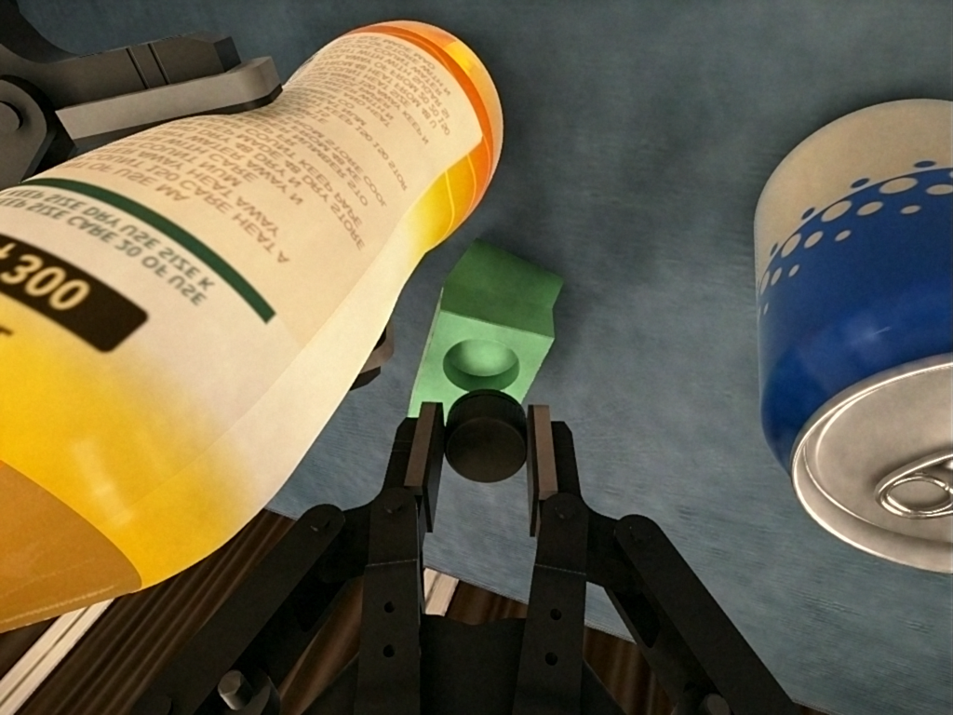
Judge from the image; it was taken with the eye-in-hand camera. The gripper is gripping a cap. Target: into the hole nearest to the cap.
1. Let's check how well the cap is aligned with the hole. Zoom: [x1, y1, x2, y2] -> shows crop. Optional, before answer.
[400, 250, 640, 490]
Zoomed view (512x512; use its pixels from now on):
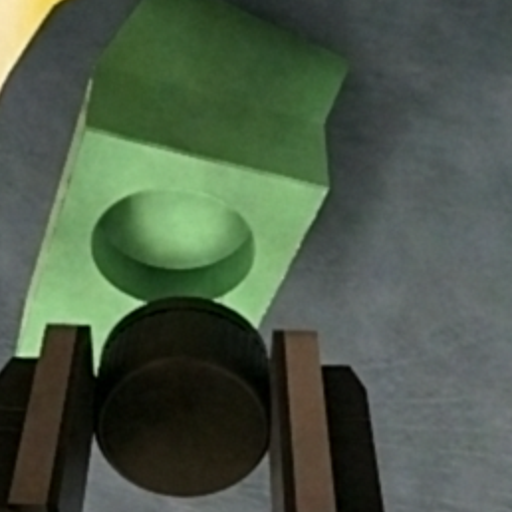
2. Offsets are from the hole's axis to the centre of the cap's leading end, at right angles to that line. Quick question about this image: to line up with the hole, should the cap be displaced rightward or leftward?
It should be displaced leftward.
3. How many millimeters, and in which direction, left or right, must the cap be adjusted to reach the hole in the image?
3 mm, left
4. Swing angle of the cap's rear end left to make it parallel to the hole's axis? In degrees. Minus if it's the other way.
+1
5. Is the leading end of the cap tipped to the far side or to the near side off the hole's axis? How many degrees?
15 deg to the far side
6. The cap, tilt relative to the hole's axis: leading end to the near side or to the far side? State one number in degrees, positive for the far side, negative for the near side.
+15
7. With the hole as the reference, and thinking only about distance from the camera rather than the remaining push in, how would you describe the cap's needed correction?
Closer to the camera
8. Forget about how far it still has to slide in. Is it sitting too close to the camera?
No
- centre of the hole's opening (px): (172,250)
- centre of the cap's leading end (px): (184,367)
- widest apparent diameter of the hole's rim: 165 px
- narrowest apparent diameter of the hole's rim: 118 px
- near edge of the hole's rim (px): (175,187)
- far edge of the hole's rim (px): (169,306)
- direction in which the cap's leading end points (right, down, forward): [0.02, -0.47, 0.88]
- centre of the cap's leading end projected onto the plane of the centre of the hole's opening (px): (189,256)
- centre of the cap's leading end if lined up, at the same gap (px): (165,361)
